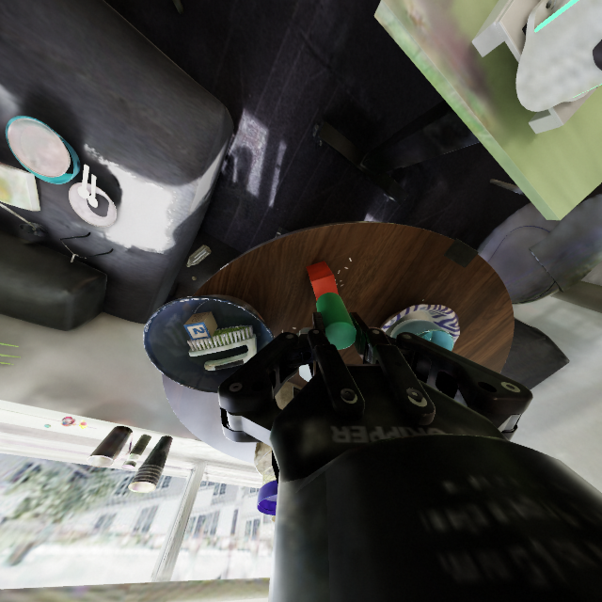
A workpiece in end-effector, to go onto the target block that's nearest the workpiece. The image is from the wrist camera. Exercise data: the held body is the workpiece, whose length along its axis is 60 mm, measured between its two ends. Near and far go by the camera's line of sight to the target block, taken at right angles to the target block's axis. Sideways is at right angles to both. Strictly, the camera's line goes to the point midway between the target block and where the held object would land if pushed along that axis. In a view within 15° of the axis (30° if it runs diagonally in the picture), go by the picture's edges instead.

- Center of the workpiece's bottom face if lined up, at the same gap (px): (330, 299)
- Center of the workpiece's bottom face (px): (329, 303)
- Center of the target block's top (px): (325, 288)
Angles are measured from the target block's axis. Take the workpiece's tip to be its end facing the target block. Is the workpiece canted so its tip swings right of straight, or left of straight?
Right
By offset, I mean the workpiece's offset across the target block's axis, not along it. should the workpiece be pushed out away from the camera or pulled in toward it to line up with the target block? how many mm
pulled in toward the camera, 5.0 mm
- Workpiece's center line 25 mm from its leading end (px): (332, 315)
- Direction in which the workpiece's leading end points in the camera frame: [0.00, -0.45, 0.89]
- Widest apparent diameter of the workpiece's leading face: 26 px
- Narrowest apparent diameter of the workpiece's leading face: 22 px
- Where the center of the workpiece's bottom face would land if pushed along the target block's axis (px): (324, 292)
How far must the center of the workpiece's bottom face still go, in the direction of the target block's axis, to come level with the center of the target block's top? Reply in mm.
Hard to tell at this size: about 20 to 44 mm. A closer look would help.
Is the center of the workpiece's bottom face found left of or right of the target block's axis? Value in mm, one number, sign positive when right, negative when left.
-3.0
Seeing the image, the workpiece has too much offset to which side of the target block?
The left
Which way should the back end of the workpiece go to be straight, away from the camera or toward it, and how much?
Away from the camera, 3 degrees.
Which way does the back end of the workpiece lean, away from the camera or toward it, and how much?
Toward the camera, 3 degrees.
